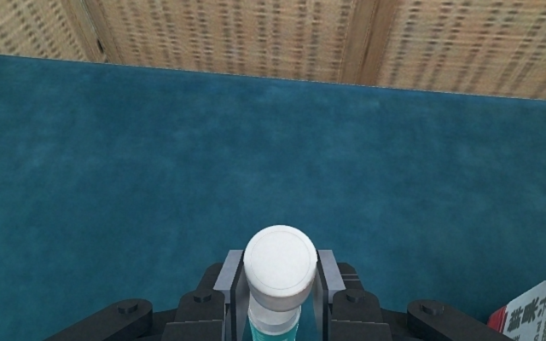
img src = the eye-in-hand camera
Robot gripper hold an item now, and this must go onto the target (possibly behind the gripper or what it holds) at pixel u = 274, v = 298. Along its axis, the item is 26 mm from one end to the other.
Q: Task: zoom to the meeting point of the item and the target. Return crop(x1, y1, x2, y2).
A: crop(210, 220, 330, 340)
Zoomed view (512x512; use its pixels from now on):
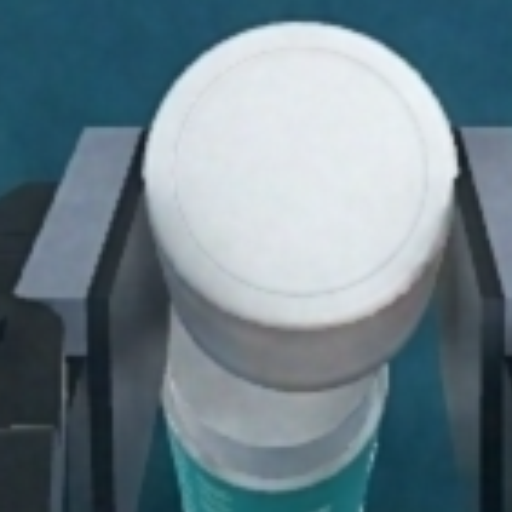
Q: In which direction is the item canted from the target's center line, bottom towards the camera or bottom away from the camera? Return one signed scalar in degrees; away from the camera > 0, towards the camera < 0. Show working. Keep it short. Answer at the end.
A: Bottom at [300, 251]
20 mm back along its center line: [300, 188]
If it were straight, that would be at [302, 172]
The difference has a component of 15.7 px towards the camera
At about 11.64 px/mm, that's 15.7 / 11.64 = 1.3 mm
Its top leans asin(1.3 / 20) = 4° that way, so its bottom points away from the camera
Final answer: 4
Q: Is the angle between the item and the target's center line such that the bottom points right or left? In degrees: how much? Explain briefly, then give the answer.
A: Bottom at [300, 251]
20 mm back along its center line: [300, 188]
If it were straight, that would be at [302, 172]
The difference has a component of 1.9 px left
At about 12.13 px/mm, that's 1.9 / 12.13 = 0.2 mm
Its top leans asin(0.2 / 20) = 1° that way, so its bottom points right
Final answer: 1° right
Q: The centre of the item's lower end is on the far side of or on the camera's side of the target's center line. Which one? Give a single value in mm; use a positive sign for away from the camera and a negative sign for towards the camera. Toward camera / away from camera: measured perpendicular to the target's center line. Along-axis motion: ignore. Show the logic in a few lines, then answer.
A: Bottom at [300, 251], target at [273, 333]
Gap along the axis ≈ 17.9 mm
Pushed straight on, it lands at [298, 309]
Its miss has a component of 24.0 px away from the camera
Scale that way ≈ 9.99 px/mm
Offset = 24.0 / 9.99 = 2.4 mm
Final answer: 2.4
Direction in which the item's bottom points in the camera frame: [0.02, 0.49, 0.87]
